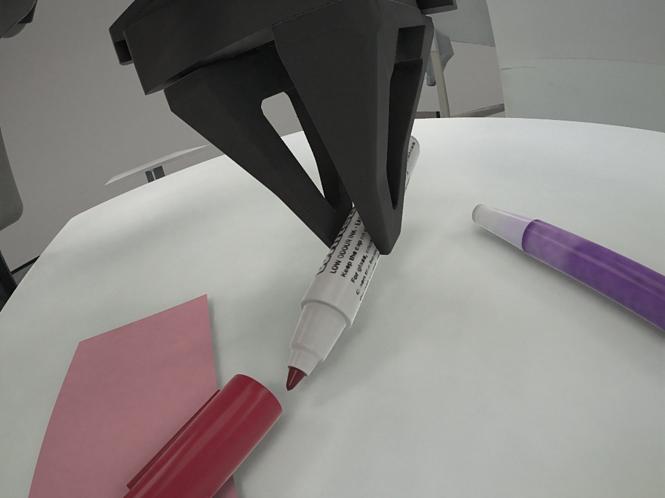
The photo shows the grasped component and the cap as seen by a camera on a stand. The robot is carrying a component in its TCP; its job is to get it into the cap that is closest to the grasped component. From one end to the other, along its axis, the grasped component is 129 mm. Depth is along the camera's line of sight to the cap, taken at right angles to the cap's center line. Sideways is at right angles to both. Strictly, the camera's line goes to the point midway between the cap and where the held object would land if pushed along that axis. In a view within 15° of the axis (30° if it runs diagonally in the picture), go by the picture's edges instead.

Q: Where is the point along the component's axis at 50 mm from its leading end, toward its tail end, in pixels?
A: [354, 255]
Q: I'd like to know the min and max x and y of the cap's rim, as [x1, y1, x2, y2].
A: [236, 376, 279, 413]
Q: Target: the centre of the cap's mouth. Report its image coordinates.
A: [257, 395]
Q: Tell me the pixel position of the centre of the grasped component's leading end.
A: [287, 391]
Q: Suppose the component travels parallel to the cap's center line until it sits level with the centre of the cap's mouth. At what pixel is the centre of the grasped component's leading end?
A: [274, 407]
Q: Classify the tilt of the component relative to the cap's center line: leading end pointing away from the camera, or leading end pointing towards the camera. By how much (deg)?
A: Away, 13.0°
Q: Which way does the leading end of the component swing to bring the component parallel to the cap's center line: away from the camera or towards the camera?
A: Towards
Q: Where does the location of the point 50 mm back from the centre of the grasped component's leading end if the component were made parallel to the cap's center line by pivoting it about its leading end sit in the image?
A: [364, 288]
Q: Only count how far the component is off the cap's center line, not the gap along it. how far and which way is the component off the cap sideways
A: 5.3 mm right
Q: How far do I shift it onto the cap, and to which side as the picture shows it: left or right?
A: 5.3 mm to the left
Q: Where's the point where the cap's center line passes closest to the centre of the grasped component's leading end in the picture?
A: [271, 379]
